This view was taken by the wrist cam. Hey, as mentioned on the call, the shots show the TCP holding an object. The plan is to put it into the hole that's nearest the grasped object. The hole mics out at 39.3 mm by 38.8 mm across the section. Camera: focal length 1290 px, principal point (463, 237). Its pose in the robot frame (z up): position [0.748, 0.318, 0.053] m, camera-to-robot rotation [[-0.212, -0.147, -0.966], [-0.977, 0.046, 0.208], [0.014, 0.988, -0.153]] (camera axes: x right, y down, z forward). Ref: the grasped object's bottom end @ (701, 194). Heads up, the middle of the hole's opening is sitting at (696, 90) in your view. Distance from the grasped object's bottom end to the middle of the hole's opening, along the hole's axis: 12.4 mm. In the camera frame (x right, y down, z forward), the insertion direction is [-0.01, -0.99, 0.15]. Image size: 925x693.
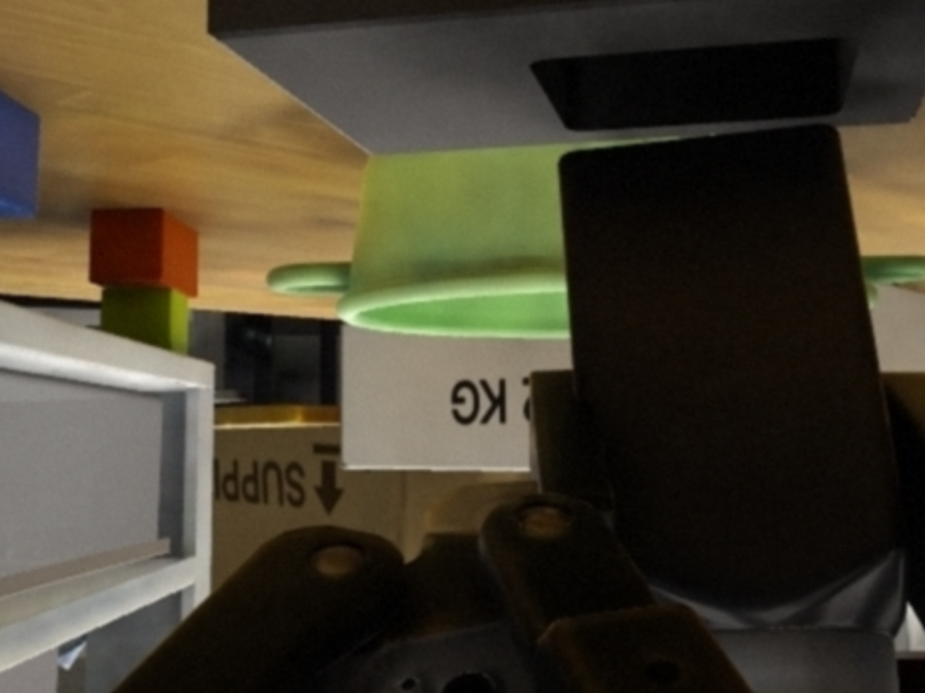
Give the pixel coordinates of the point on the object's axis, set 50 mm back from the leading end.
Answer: (736, 563)
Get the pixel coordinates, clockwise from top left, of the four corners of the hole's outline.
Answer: (525, 60), (863, 35), (839, 115), (568, 132)
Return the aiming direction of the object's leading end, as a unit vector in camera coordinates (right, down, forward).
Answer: [-0.01, -0.91, 0.40]
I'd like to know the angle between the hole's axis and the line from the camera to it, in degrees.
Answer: 75°
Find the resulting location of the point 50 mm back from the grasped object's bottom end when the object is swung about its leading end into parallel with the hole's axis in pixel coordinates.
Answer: (717, 567)
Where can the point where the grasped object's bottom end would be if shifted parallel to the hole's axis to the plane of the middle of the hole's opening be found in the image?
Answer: (697, 106)
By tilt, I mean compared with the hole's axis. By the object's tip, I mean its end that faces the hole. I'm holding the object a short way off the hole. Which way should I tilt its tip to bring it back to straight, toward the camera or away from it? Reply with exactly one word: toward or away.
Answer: toward
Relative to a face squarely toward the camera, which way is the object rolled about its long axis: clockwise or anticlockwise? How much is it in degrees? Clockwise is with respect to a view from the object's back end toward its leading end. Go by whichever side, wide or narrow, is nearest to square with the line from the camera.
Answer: anticlockwise, 1°
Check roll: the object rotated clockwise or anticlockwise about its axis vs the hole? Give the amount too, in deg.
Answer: 0°
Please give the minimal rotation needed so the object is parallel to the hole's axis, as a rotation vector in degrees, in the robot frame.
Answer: [-3, -15, 0]
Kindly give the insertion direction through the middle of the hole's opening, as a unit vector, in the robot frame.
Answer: [0.00, 0.00, -1.00]
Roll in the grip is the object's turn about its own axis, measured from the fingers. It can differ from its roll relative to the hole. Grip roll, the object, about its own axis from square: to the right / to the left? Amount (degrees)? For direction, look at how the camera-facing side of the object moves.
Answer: left, 11°
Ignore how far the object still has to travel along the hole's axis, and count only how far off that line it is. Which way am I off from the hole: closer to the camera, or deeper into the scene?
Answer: Deeper into the scene.
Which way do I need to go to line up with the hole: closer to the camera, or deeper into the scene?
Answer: Closer to the camera.
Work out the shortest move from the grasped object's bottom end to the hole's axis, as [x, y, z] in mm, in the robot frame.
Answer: [8.8, -0.1, 0.0]
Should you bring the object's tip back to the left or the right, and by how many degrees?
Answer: The right, 3°
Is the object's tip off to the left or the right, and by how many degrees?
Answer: The left, 3°
